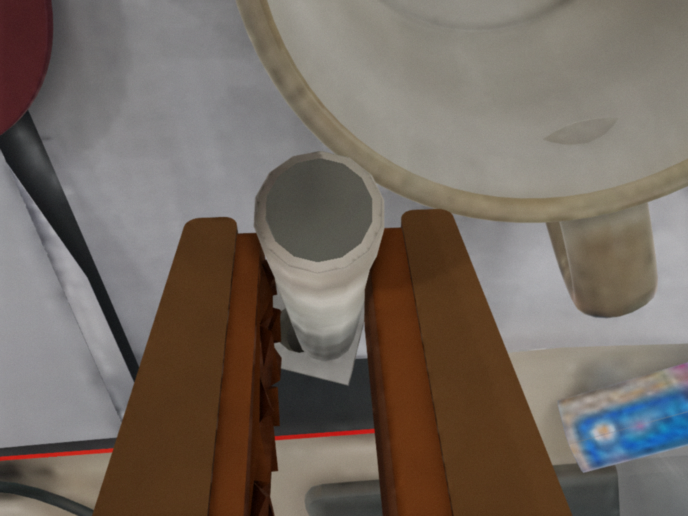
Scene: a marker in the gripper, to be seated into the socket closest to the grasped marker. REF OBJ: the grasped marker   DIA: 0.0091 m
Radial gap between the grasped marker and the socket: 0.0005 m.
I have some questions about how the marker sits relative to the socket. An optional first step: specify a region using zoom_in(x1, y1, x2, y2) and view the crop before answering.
zoom_in(230, 220, 420, 410)
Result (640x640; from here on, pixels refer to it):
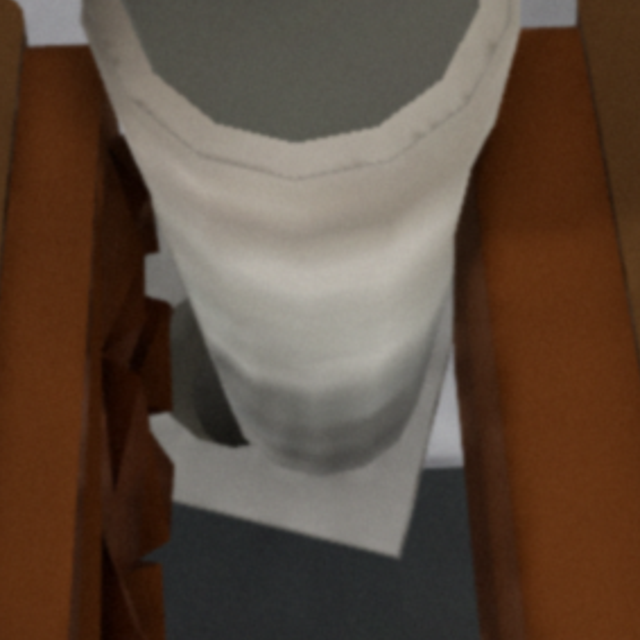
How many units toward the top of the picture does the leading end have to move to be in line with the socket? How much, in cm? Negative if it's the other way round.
0.3
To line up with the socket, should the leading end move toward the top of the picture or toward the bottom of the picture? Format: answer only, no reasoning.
Up
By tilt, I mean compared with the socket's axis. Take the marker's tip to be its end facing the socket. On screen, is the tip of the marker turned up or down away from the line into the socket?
down
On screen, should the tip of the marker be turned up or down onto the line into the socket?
up
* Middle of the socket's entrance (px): [236, 362]
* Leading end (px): [323, 380]
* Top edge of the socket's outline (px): [237, 278]
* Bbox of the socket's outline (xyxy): [154, 278, 319, 447]
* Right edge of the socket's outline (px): [321, 362]
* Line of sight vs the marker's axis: 7°
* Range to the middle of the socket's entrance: 14.1 cm
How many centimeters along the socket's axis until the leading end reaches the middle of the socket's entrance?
Hard to tell when looking along the axis: about 2.5 to 4.1 cm. A look from the side would help.
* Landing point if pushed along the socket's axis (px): [325, 405]
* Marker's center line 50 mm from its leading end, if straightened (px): [313, 284]
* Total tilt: 4°
